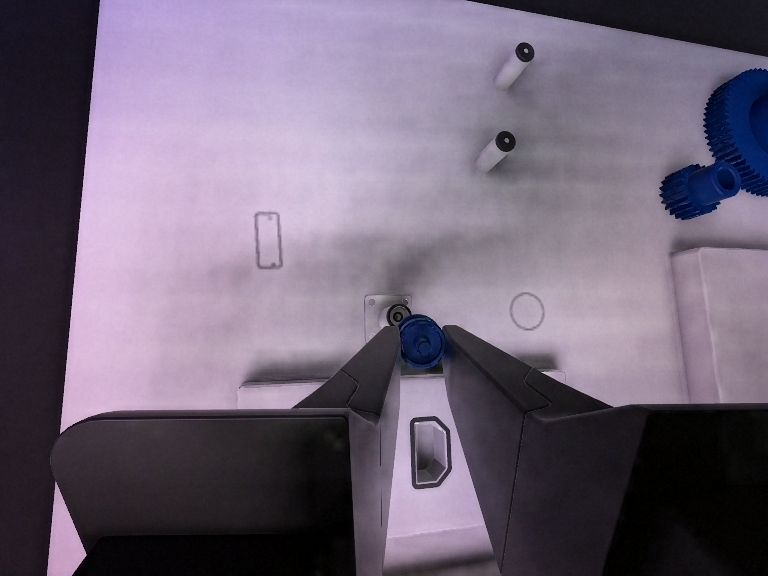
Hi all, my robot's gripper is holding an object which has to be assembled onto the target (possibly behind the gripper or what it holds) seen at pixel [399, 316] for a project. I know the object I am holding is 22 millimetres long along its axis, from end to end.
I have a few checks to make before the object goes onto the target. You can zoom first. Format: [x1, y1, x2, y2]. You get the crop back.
[370, 280, 480, 390]
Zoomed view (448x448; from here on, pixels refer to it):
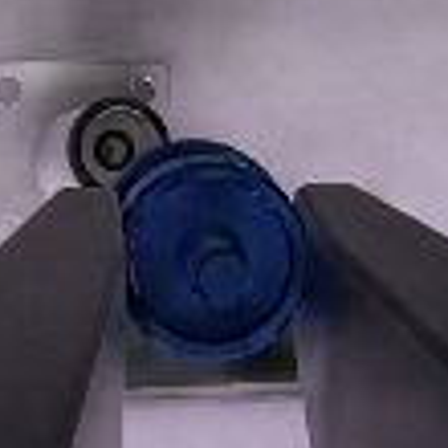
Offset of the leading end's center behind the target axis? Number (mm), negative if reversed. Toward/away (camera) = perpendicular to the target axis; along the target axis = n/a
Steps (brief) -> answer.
Leading end at (192, 233), target at (121, 148)
Gap along the axis ≈ 3.7 mm
Pushed straight on, it lands at (178, 234)
Its miss has a component of 43.9 px away from the viewer
Scale that way ≈ 12.15 px/mm
Offset = 43.9 / 12.15 = 3.6 mm
So: 3.6
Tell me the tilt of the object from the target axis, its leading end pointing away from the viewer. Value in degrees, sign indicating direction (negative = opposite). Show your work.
Leading end at (192, 233)
20 mm back along its center line: (220, 274)
If it were straight, that would be at (286, 229)
The difference has a component of 68.5 px toward the viewer
At about 14.81 px/mm, that's 68.5 / 14.81 = 4.6 mm
Its tail end leans asin(4.6 / 20) = 13° that way, so its leading end points away from the viewer
So: 13
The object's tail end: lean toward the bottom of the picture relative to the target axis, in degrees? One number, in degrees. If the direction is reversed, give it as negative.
6
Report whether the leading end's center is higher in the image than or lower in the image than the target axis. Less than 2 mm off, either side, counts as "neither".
lower
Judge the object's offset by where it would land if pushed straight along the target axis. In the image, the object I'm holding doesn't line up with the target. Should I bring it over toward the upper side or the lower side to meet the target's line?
upper
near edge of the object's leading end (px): (97, 244)
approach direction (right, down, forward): [-0.22, 0.14, 0.97]
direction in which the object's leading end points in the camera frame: [0.00, 0.00, 1.00]
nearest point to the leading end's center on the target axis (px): (134, 145)
